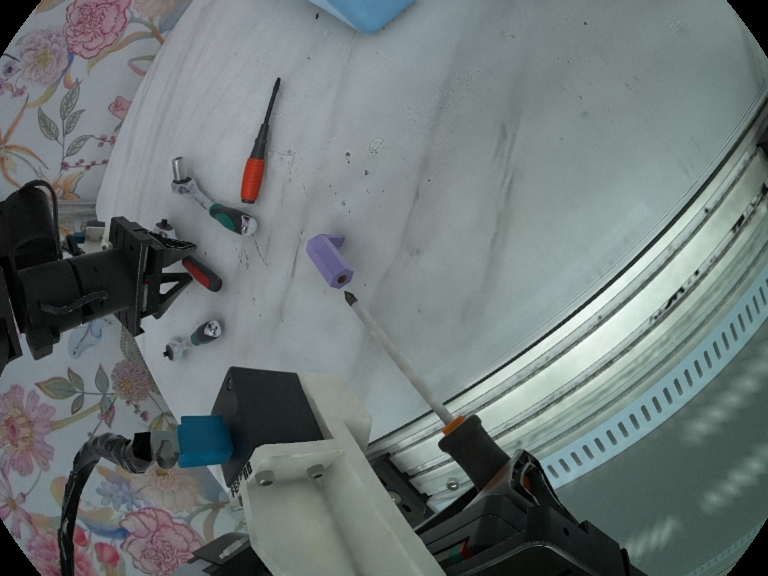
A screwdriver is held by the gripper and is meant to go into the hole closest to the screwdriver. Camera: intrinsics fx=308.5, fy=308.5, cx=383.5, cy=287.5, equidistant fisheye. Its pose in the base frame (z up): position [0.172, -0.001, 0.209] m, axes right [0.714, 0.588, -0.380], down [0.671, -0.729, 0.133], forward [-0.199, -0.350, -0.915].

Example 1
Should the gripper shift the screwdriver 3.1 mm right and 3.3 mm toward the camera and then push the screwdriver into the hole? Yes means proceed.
Yes. It's already straight, so go ahead.
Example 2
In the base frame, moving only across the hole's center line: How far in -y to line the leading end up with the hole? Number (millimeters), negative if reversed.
-4.3
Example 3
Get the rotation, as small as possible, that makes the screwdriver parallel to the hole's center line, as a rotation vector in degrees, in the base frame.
[0, -2, -1]
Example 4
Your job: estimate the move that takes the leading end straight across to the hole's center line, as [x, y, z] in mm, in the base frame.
[-0.4, 4.3, 1.2]
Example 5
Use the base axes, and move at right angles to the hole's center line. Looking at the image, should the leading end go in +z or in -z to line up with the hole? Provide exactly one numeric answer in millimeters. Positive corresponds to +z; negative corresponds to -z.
1.2
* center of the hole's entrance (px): (342, 279)
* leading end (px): (344, 291)
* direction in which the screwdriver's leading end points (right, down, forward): [-0.59, -0.67, 0.45]
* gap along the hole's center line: 6.5 mm
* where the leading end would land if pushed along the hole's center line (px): (339, 284)
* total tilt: 2°
